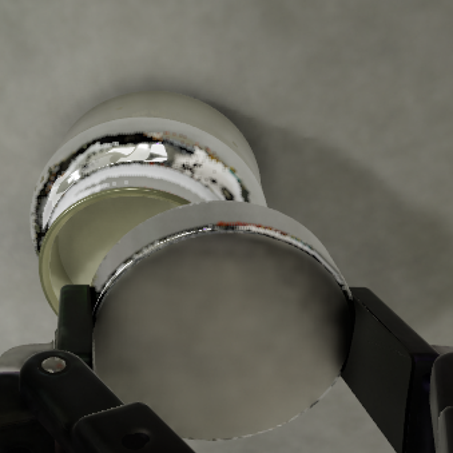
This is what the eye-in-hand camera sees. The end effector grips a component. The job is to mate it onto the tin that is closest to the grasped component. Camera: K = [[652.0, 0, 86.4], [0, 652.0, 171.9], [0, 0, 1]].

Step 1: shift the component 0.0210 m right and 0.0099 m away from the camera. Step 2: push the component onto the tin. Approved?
Not yet. That move goes the wrong way. Swing the component's tail end 9° left, pivoting on its leading end. Move the component 0.0210 m left and 0.0099 m away from the camera. Then guide it straight on.

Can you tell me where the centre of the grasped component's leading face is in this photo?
[212, 311]

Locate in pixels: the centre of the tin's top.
[137, 279]

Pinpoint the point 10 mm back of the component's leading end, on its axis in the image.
[218, 337]

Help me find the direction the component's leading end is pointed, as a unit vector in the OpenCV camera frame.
[0.01, -0.42, 0.91]

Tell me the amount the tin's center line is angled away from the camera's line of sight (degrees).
35°

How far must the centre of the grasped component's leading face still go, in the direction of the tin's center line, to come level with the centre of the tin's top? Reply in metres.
0.0240 m

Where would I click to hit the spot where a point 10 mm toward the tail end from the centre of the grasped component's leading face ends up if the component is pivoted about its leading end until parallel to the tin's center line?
[211, 337]

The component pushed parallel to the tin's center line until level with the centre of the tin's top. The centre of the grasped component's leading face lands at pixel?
[212, 259]
